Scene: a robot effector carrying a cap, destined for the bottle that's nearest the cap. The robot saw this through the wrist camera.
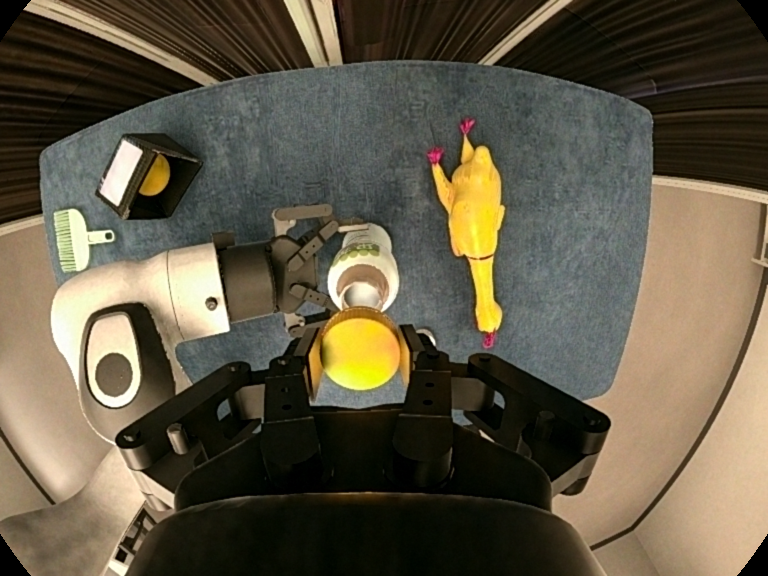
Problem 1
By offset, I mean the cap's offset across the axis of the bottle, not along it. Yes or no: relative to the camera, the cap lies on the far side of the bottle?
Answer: No

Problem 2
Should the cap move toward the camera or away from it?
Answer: away

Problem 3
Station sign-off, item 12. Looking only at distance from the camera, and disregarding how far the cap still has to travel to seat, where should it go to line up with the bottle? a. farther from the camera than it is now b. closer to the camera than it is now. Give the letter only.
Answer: a
